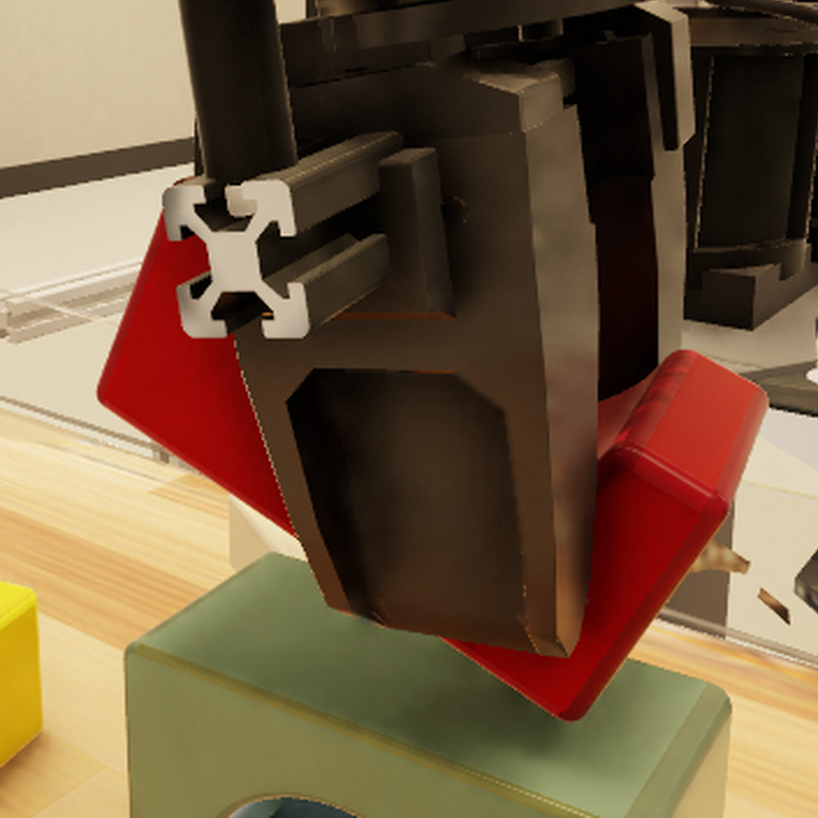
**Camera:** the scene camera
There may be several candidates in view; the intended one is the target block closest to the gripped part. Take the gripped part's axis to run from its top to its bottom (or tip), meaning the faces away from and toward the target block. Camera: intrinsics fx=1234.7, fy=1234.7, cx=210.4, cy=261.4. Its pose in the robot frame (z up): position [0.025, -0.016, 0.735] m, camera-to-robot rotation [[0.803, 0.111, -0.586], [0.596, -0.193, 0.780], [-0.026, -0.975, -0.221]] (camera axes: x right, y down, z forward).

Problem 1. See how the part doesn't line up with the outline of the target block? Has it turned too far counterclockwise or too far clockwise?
counterclockwise
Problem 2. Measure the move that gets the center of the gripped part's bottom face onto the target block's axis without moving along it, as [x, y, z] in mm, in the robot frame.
[6.8, -1.7, 0.0]
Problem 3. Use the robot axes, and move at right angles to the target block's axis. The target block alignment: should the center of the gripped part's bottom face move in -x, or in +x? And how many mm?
+x, 7 mm
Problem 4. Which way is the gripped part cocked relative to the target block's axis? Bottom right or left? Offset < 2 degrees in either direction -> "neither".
Left
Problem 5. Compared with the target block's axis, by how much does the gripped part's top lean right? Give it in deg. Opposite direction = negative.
22.4
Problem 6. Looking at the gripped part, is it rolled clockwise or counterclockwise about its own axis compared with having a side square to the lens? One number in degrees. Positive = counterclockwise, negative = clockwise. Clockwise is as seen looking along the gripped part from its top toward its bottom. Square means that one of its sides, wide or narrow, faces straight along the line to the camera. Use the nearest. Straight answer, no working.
-9.3
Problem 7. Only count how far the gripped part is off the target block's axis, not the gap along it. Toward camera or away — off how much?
5 mm away from the camera.
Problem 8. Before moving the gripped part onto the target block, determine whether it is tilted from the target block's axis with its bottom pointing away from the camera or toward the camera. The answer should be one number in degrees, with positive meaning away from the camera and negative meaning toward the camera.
12.6
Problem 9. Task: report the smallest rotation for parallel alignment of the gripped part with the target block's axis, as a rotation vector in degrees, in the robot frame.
[0, -26, 0]
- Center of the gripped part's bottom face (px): [367, 498]
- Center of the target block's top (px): [413, 662]
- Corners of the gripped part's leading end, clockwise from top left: [85, 402], [218, 323], [639, 590], [572, 739]
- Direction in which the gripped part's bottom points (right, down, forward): [-0.32, 0.83, 0.45]
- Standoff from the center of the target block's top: 17 mm
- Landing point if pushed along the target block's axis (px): [367, 637]
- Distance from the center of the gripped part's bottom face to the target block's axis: 7 mm
